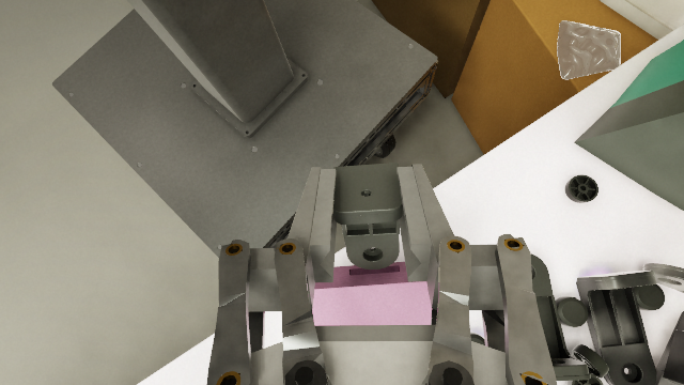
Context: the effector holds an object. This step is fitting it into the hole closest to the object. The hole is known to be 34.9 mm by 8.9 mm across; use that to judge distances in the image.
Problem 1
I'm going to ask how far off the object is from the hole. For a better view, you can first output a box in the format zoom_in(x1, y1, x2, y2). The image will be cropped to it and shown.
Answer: zoom_in(290, 90, 490, 290)
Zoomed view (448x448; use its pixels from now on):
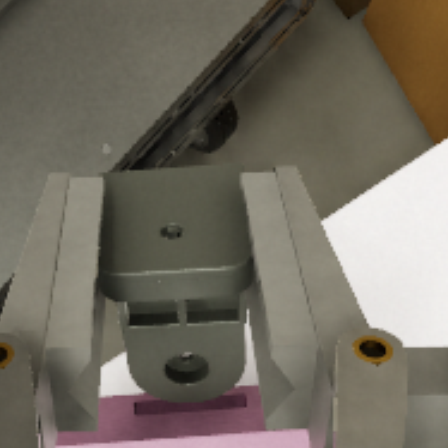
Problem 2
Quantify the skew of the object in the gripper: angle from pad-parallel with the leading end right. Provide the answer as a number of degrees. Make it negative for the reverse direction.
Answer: 3
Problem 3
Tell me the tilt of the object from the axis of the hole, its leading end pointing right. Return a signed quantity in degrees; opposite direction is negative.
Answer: 0
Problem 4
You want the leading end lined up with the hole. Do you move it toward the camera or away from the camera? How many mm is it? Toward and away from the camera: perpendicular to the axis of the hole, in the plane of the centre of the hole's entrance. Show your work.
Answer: Leading end at [189, 394], hole at [189, 404]
Gap along the axis ≈ 3.5 mm
Pushed straight in, it lands at [190, 404]
Its miss has a component of 0.4 px toward the camera
Scale that way ≈ 1.59 px/mm
Offset = 0.4 / 1.59 = 0.3 mm
=> away, 0.3 mm
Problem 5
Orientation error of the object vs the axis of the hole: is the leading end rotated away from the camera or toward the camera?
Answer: away
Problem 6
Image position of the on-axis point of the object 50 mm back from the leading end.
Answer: [179, 274]
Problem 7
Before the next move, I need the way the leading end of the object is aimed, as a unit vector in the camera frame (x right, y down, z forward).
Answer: [0.11, 0.77, 0.63]
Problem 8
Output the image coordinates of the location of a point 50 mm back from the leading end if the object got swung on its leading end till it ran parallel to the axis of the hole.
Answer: [175, 239]
